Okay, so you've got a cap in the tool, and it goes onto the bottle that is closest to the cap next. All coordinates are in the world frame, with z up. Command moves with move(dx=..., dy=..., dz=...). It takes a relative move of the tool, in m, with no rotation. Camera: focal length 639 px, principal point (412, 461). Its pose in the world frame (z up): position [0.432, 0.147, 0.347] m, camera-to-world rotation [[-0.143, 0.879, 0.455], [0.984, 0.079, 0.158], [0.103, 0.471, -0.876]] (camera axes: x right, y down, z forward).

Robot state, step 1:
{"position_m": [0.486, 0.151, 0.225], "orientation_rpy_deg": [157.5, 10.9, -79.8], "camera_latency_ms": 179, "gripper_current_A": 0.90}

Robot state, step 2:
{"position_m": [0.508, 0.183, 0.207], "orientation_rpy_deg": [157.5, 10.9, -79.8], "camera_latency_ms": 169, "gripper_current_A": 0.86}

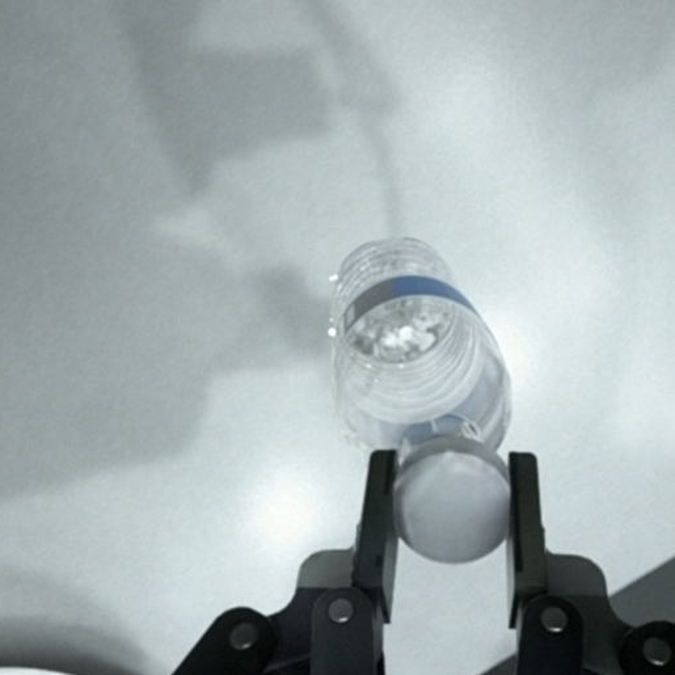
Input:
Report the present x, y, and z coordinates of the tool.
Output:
[0.508, 0.183, 0.207]
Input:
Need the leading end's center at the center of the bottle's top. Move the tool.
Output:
move(dx=0.002, dy=0.001, dz=-0.016)
